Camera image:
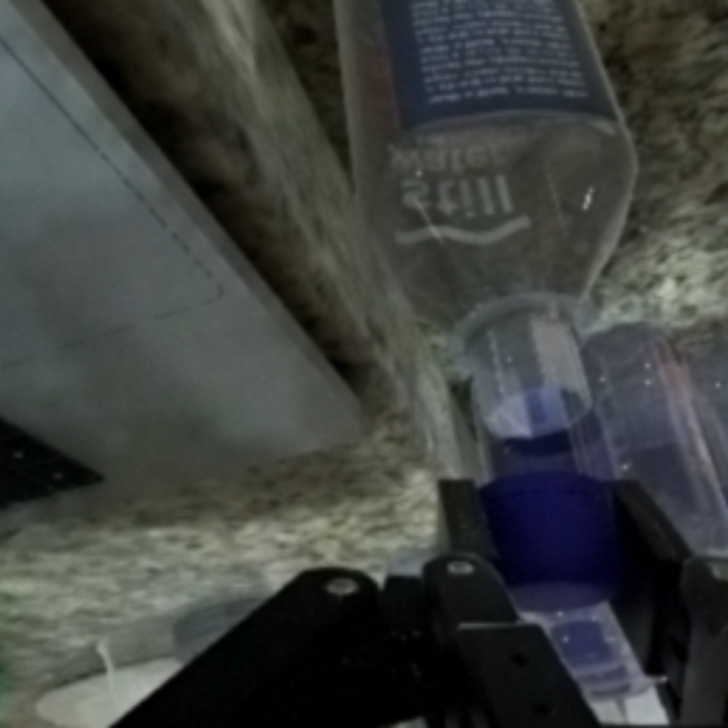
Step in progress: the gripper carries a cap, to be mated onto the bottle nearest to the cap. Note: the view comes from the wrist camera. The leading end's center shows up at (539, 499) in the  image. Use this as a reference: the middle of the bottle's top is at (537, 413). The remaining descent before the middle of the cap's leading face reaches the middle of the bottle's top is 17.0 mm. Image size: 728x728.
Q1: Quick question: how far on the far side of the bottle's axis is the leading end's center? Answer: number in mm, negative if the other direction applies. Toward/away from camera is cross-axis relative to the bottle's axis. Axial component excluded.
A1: 5

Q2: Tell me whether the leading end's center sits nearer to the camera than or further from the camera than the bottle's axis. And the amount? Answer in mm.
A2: 5 mm further

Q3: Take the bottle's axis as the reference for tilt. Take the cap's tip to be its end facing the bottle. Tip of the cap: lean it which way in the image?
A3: Left

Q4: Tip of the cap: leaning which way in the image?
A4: Right
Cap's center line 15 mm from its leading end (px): (545, 570)
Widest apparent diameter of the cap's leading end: 143 px
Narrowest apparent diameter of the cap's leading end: 53 px
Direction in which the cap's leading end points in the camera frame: [0.00, -0.86, 0.50]
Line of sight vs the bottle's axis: 63°
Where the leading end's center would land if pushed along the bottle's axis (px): (523, 426)
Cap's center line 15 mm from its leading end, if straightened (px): (554, 569)
